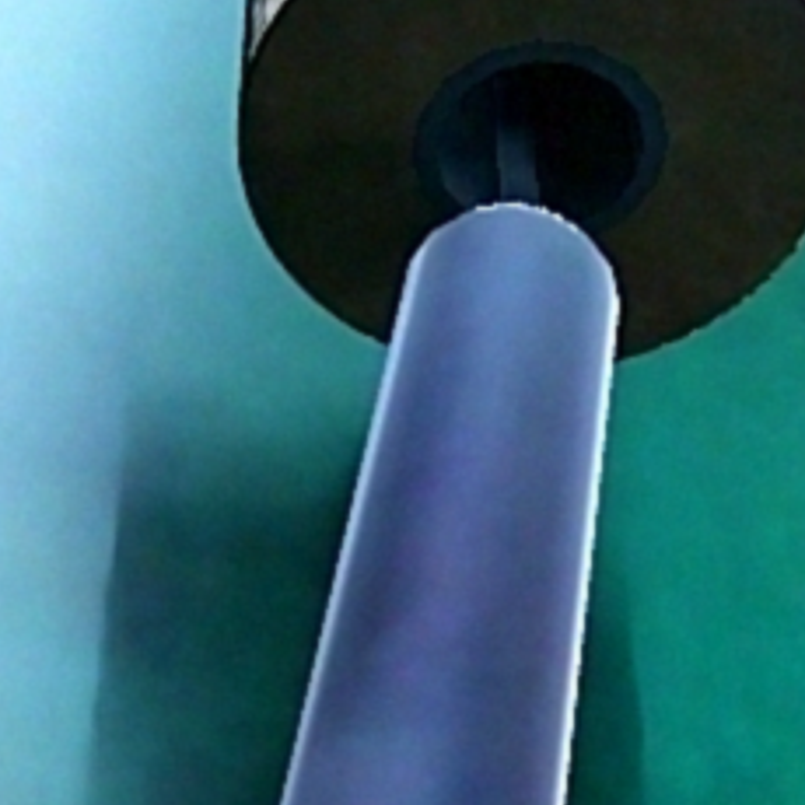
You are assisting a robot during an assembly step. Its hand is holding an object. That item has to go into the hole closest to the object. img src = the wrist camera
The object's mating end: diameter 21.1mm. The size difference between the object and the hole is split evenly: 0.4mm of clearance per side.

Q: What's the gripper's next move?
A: Tilt the object's back end 7° right and 9° to the far side, pivoting on its leading end. Move the object 3.5 mm right. Then slide it straight in.

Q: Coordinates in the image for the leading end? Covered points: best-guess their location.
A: (513, 280)

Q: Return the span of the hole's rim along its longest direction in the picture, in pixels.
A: 207

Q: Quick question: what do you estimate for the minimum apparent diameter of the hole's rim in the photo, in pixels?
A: 167

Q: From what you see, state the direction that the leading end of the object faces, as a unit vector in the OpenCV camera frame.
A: [0.16, -0.65, 0.75]

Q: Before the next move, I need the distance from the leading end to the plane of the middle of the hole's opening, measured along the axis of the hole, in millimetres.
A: 21.6

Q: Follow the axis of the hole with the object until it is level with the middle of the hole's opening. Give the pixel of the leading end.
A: (506, 149)
